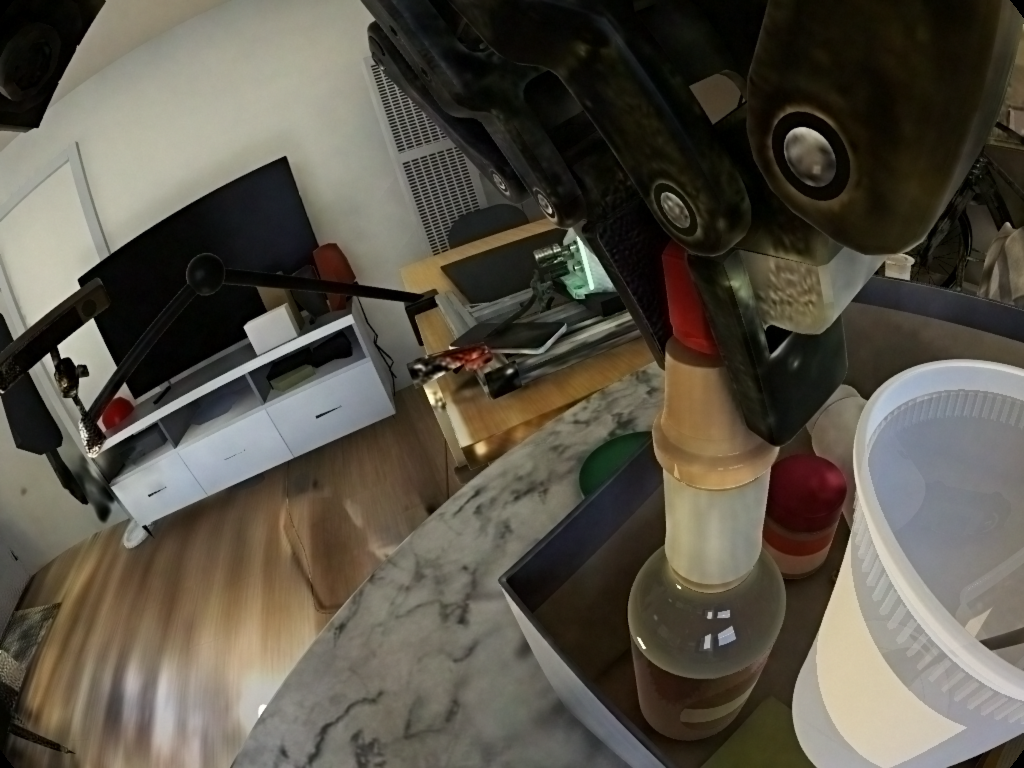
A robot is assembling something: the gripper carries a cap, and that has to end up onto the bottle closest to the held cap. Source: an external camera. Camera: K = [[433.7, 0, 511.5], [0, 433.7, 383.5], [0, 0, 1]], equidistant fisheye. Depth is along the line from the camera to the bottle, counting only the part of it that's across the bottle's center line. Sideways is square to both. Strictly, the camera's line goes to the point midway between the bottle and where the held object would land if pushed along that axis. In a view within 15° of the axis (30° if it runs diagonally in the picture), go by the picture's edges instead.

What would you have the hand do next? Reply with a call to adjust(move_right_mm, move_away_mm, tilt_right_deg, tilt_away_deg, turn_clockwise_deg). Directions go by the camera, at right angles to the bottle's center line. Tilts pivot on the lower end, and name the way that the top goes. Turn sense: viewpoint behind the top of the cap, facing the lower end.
adjust(-4.4, -2.8, -1, -1, 0)
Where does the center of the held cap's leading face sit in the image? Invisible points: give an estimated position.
x=736, y=324
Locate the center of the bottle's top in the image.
x=713, y=342
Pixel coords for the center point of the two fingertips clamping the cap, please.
x=750, y=375
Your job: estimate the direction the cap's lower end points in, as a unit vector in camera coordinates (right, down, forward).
[0.25, 0.85, 0.46]
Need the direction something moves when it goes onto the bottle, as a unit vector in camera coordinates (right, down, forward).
[0.27, 0.84, 0.46]
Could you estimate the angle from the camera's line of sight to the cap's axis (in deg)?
66
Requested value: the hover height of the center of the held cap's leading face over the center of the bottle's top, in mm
1.9
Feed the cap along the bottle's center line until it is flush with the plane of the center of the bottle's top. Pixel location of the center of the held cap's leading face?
x=737, y=334
